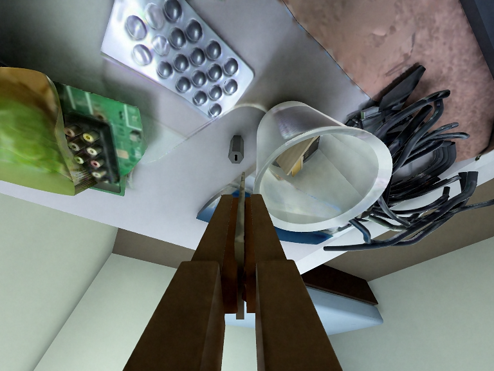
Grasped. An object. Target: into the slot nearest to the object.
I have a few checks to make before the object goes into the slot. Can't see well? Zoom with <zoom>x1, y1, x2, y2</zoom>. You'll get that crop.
<zoom>200, 120, 300, 220</zoom>
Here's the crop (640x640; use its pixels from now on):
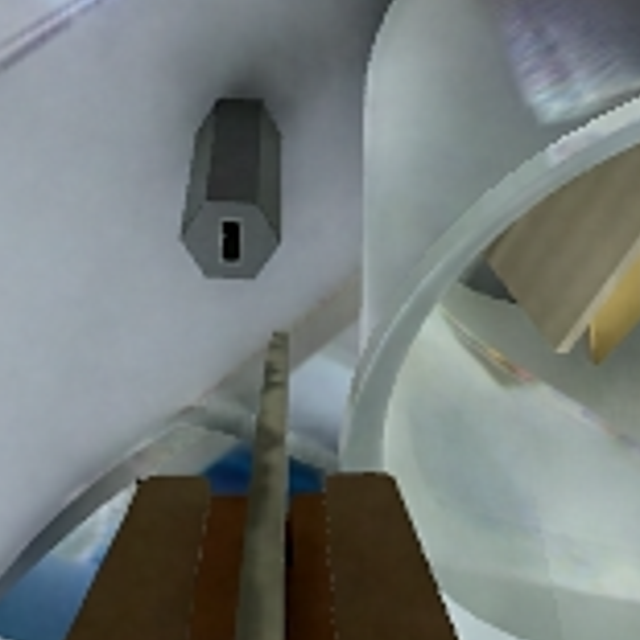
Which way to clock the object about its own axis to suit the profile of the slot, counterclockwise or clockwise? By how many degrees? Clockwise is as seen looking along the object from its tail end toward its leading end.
Unclear from this view: somewhere between 24° clockwise and 4° counterclockwise. I'd look again from closer, or from another side.
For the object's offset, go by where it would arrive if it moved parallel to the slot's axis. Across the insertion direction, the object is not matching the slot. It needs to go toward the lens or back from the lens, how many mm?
Toward the lens, 1.4 mm.
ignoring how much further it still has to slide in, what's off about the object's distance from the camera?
it's too far
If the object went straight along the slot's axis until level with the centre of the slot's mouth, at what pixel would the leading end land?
(281, 252)
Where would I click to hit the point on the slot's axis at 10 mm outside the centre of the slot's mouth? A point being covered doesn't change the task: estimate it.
(227, 276)
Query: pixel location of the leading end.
(280, 334)
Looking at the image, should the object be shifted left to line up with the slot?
Yes
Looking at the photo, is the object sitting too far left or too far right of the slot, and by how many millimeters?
Too far right, 7.6 mm
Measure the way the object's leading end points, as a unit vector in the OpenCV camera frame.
[-0.01, -0.28, 0.96]
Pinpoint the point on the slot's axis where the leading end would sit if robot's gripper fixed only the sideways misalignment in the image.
(223, 322)
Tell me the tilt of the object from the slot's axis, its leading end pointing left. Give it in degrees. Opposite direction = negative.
-2
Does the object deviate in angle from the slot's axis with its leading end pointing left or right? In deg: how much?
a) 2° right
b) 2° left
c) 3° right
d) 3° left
a
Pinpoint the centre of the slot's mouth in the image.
(230, 241)
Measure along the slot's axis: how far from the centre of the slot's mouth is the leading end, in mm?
21.5 mm
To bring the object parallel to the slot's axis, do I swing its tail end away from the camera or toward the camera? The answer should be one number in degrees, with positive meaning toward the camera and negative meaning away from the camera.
-23
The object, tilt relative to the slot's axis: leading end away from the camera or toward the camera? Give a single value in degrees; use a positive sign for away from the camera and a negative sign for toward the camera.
23
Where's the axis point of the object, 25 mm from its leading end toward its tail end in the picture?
(278, 380)
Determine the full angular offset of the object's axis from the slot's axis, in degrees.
23
